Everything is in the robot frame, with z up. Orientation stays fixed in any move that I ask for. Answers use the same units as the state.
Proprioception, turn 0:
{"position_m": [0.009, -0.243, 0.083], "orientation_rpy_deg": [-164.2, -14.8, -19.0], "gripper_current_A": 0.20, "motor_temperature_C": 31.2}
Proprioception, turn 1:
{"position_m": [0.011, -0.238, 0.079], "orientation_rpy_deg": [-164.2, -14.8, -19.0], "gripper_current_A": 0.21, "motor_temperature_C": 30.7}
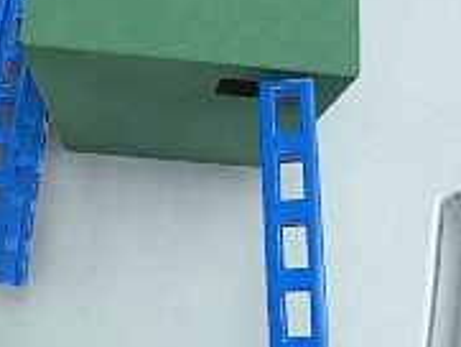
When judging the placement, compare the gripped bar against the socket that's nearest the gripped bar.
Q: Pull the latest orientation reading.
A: [-164.2, -14.8, -19.0]
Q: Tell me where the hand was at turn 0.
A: [0.009, -0.243, 0.083]
